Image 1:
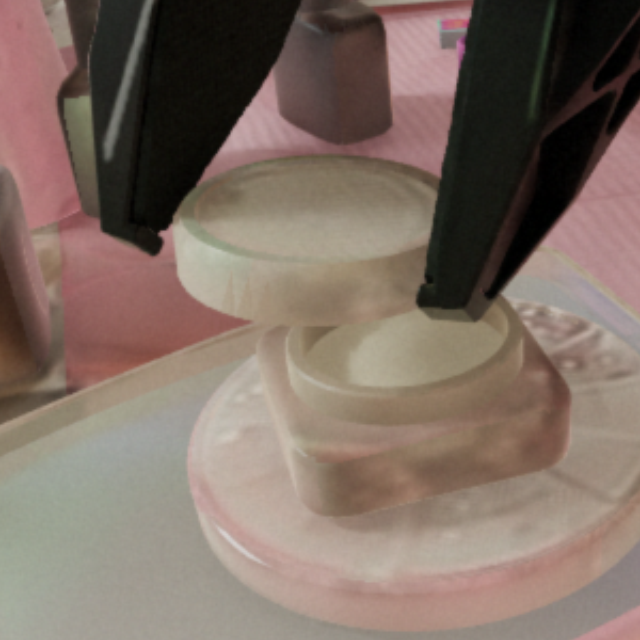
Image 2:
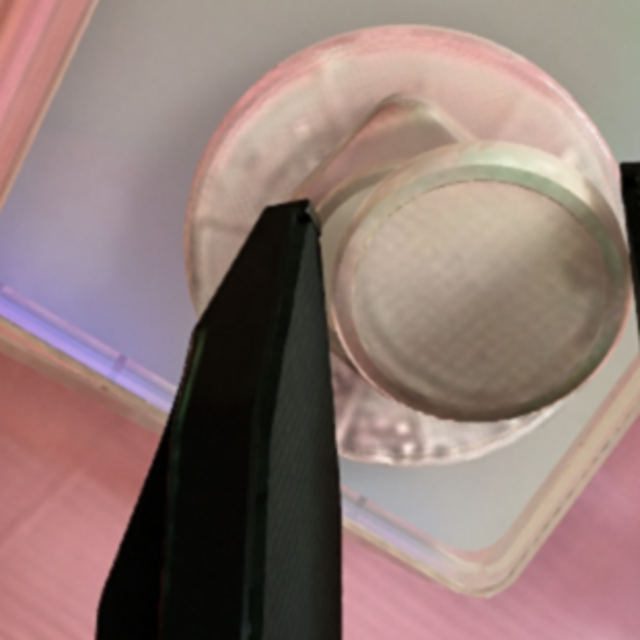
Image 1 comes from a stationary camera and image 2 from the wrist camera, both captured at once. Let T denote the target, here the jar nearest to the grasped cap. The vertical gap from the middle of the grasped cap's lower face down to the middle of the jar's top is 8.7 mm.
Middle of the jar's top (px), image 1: [402, 331]
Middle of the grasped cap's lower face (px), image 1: [321, 258]
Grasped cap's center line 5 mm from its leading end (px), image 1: [320, 216]
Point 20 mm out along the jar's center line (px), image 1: [384, 163]
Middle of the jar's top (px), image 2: [408, 270]
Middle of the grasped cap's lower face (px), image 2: [481, 275]
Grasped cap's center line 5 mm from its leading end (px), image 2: [479, 293]
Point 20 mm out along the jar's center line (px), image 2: [406, 331]
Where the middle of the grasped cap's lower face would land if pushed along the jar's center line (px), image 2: [477, 252]
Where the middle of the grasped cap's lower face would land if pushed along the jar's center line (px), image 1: [331, 326]
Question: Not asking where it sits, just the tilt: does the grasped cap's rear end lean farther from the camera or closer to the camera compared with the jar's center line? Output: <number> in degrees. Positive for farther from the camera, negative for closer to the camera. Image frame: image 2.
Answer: 4
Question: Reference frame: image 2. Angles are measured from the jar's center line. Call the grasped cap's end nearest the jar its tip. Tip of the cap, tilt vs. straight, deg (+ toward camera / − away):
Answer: 4°
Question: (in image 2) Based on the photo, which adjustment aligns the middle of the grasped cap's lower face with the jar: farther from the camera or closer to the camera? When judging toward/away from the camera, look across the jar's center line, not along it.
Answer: Farther
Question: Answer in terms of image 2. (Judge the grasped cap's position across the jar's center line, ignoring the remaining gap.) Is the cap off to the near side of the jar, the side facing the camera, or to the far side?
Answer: near
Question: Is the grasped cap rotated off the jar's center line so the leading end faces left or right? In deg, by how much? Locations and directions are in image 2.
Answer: Right, 5°
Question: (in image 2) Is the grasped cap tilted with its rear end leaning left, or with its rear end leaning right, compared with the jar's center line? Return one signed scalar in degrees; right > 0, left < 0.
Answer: -5
